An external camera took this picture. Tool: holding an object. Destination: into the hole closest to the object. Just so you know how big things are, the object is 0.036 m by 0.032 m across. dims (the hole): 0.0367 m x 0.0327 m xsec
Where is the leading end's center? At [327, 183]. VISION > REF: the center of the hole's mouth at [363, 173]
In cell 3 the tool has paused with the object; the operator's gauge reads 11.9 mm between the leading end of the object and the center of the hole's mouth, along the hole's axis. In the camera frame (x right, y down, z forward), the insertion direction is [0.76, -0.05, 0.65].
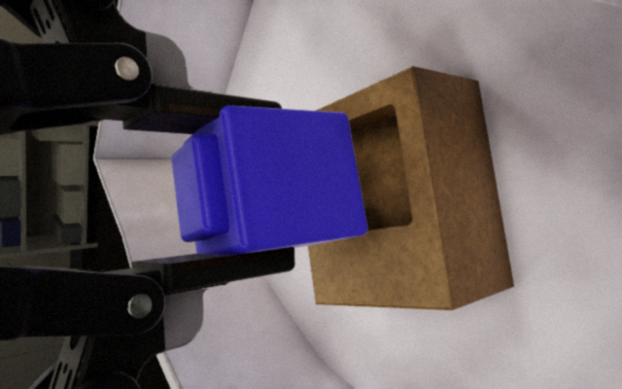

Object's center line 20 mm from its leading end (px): [272, 186]
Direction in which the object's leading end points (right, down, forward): [0.82, -0.06, 0.57]
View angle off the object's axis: 52.8 deg
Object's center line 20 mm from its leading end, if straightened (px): [276, 185]
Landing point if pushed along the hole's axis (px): [354, 182]
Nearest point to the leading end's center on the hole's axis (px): [336, 173]
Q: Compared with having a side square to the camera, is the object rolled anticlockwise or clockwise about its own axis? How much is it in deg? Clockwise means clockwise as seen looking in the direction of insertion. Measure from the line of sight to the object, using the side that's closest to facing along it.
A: Anticlockwise, 10.6 deg
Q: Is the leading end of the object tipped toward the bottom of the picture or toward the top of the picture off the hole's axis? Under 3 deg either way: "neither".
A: neither
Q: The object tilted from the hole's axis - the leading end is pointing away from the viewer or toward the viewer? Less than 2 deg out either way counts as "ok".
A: Toward
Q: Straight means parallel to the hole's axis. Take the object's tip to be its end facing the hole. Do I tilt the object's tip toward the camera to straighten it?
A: No.
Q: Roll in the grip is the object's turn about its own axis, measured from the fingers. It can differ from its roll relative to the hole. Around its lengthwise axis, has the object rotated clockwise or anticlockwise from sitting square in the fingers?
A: Anticlockwise
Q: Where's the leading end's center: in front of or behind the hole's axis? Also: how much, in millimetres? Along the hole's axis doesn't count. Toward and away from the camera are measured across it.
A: Behind, 4 mm
